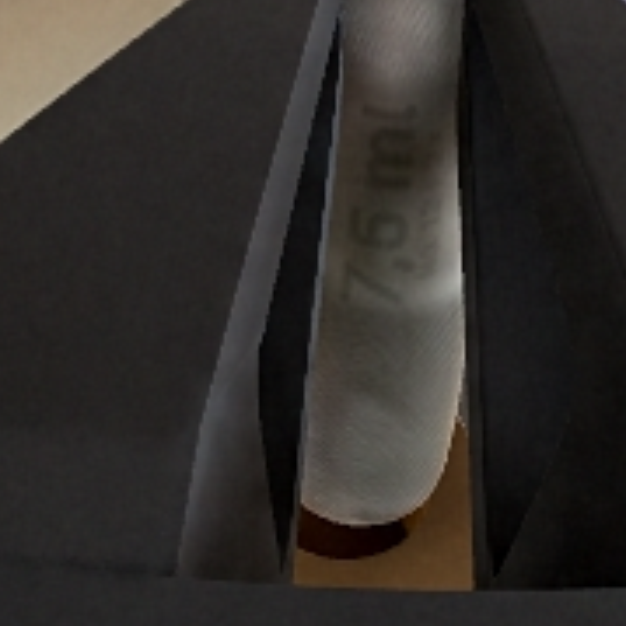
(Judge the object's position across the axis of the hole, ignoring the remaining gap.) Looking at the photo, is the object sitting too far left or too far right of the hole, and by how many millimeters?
Too far right, 2 mm
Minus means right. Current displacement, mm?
-2 mm
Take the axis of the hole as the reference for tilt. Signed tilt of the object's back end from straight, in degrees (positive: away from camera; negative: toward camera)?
+8°
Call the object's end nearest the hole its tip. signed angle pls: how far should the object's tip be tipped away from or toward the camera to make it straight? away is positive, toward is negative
+8°
